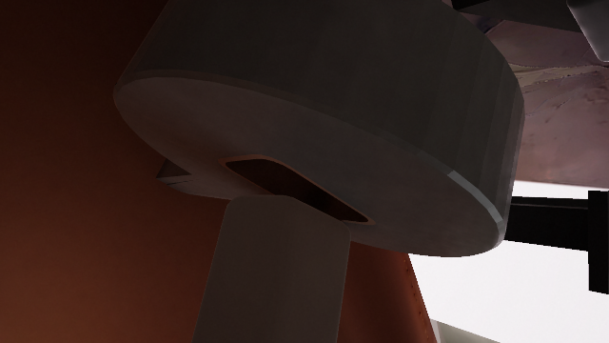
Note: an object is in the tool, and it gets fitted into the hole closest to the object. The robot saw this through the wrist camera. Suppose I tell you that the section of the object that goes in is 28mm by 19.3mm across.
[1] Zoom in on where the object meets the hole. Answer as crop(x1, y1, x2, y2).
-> crop(150, 53, 440, 343)
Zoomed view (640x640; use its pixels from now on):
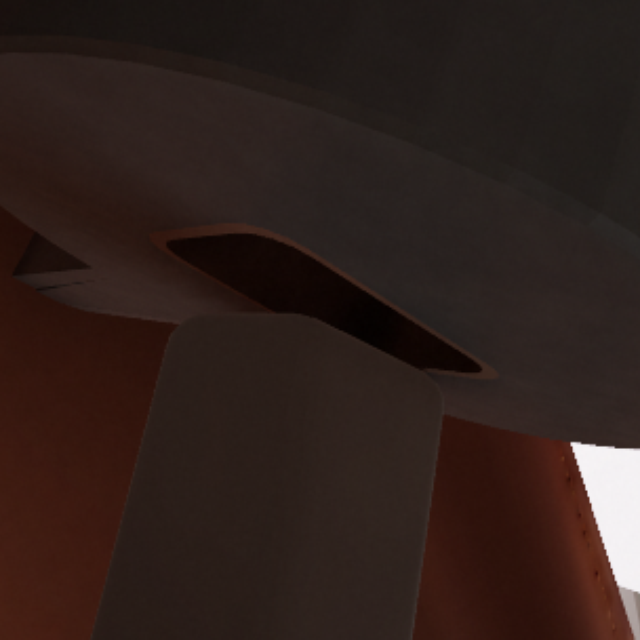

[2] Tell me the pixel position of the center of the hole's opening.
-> (324, 309)

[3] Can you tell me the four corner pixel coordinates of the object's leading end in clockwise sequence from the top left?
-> (173, 305), (308, 304), (449, 376), (327, 368)

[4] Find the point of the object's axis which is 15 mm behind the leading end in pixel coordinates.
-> (291, 490)

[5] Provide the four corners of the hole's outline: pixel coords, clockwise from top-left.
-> (149, 242), (268, 229), (500, 377), (359, 359)

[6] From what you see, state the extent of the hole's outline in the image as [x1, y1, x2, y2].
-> [149, 229, 500, 377]

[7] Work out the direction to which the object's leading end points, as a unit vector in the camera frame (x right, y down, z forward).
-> [0.18, -0.94, 0.30]

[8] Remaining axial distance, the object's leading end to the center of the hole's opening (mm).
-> 2.0 mm

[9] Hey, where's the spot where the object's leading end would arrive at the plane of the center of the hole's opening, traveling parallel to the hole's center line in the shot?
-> (326, 324)

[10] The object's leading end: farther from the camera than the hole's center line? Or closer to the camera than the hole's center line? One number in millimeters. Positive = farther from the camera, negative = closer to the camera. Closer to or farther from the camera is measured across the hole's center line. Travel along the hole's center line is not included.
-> +6.1

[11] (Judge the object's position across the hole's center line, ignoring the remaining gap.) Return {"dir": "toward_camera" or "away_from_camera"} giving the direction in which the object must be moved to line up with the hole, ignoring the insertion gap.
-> {"dir": "toward_camera"}

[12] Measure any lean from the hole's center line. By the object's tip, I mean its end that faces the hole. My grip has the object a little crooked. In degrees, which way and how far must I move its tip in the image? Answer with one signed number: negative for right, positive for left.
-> -9.8°

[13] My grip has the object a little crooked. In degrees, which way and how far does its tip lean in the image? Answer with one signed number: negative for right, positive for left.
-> 9.8°

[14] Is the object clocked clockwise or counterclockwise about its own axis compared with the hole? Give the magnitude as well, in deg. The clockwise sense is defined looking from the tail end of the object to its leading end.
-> clockwise, 13.2°
